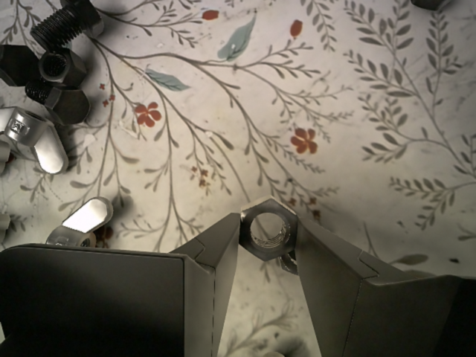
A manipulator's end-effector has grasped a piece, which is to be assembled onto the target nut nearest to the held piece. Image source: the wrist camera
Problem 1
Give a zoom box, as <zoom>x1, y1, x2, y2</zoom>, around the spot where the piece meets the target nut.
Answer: <zoom>140, 100, 370, 330</zoom>
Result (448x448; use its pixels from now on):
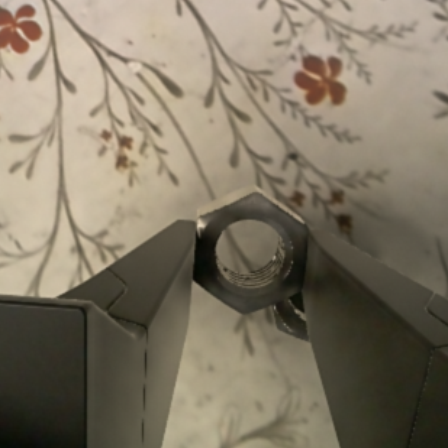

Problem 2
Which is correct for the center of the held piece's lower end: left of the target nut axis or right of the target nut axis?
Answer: Left

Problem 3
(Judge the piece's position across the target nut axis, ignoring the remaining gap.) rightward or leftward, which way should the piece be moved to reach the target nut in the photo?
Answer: rightward

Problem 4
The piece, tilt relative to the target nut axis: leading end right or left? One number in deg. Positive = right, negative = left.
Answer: -6

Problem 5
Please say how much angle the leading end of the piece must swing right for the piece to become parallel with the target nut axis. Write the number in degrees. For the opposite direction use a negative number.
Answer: 6

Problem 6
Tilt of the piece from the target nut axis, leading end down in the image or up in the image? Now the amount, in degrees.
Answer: Up, 11°

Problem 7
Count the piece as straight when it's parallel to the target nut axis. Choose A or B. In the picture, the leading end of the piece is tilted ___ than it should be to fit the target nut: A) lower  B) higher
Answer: B

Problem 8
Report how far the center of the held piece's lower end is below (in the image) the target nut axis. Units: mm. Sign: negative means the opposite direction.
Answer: -14

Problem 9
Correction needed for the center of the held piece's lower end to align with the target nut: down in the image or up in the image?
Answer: Down
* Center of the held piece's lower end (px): (245, 239)
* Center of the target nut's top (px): (318, 294)
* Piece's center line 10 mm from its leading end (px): (249, 252)
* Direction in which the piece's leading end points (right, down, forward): [0.02, -0.10, 0.99]

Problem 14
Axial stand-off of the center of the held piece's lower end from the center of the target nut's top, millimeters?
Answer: Hard to tell when looking along the axis: probably 0 to 13 mm. A look from the side would settle it.
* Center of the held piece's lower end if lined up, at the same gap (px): (324, 302)
